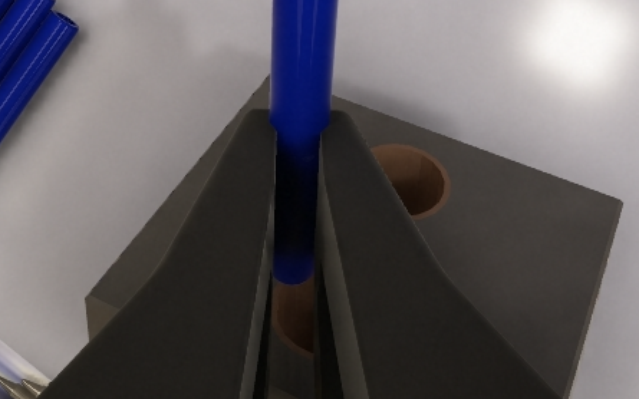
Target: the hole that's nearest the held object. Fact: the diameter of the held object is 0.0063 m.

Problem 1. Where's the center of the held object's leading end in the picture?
[291, 267]

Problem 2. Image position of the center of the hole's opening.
[327, 308]

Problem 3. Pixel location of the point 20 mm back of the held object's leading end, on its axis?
[298, 146]

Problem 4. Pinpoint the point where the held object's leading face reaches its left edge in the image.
[266, 266]

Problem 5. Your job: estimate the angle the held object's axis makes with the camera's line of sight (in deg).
36

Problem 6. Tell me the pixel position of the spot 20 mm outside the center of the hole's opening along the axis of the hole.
[337, 185]

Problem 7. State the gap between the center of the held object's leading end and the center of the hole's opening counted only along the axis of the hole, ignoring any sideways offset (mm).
7

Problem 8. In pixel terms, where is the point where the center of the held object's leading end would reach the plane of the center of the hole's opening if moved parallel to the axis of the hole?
[290, 306]

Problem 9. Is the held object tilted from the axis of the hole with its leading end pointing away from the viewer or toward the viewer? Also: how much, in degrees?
4° away

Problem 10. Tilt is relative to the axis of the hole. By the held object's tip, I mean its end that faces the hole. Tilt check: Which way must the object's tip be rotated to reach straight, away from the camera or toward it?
The tip must be rotated 4° toward the camera.

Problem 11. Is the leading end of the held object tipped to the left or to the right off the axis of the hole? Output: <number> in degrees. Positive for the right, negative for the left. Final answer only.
0

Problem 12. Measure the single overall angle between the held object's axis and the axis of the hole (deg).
4
